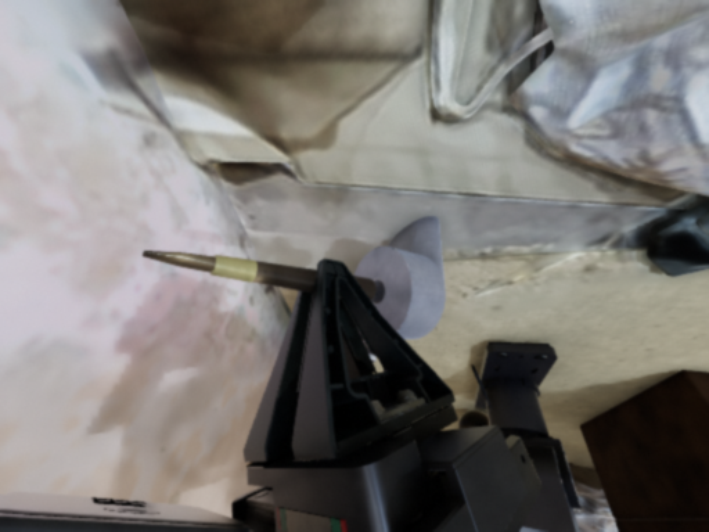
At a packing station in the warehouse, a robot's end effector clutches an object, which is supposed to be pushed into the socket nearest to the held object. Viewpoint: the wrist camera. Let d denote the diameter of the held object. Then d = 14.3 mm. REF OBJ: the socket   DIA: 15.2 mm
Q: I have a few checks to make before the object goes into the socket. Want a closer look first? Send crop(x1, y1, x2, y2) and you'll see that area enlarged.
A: crop(280, 210, 420, 350)
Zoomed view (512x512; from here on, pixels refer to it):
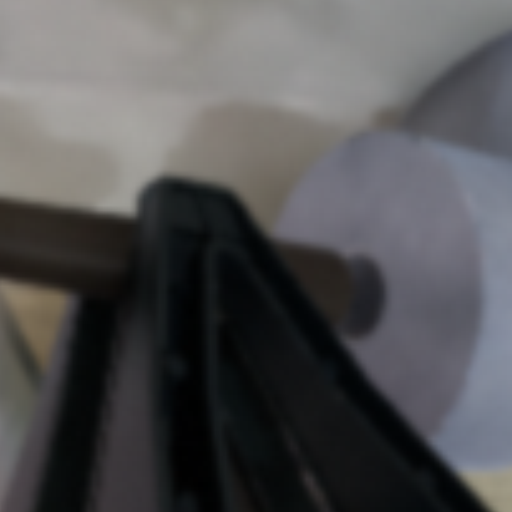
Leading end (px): (326, 291)
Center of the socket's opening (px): (355, 296)
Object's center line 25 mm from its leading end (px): (208, 272)
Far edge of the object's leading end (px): (297, 287)
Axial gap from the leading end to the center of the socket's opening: 11 mm
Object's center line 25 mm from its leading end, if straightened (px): (197, 276)
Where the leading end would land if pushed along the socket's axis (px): (376, 297)
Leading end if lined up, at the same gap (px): (306, 291)
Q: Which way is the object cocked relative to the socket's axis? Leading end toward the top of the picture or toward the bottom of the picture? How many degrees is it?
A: Down, 1.7°
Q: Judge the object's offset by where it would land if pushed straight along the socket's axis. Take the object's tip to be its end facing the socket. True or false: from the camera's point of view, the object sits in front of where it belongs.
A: True
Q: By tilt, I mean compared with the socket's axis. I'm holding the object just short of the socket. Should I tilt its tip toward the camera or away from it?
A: Toward the camera.
